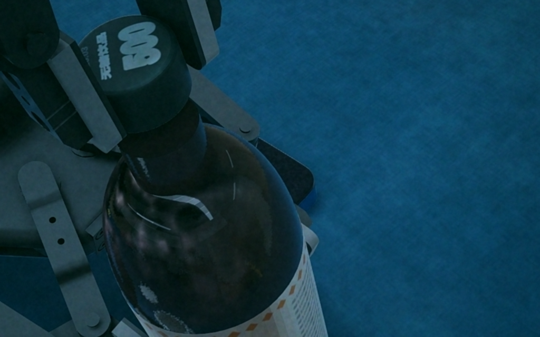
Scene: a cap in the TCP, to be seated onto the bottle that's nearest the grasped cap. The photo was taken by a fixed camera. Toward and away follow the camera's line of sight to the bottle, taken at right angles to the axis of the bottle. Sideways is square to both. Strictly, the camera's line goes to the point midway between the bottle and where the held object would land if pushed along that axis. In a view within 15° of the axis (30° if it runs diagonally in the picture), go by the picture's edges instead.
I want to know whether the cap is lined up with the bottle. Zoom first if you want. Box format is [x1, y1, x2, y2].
[100, 0, 310, 210]
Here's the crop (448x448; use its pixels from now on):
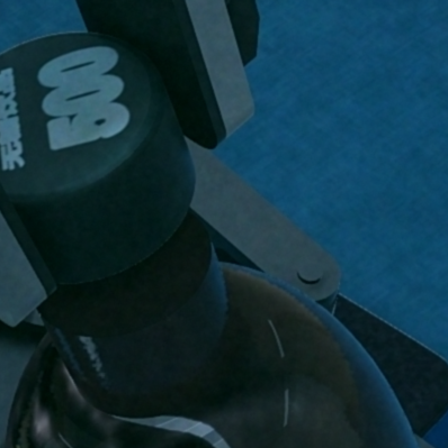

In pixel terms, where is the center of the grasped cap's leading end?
x=88, y=196

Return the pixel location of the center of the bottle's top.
x=120, y=265

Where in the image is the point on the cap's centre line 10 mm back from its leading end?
x=63, y=143

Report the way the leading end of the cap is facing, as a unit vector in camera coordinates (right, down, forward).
[0.17, 0.56, 0.81]

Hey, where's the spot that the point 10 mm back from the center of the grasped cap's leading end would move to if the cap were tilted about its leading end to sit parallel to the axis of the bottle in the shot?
x=64, y=138

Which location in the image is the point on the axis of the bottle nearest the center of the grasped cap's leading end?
x=102, y=220

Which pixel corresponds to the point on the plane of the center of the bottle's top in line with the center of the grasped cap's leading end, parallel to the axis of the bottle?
x=107, y=241

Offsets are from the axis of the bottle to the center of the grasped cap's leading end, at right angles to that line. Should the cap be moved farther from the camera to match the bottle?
No

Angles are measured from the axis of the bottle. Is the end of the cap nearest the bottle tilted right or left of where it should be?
right

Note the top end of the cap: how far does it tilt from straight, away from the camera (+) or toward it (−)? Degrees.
-4°

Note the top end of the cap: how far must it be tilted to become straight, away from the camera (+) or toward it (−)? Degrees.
4°
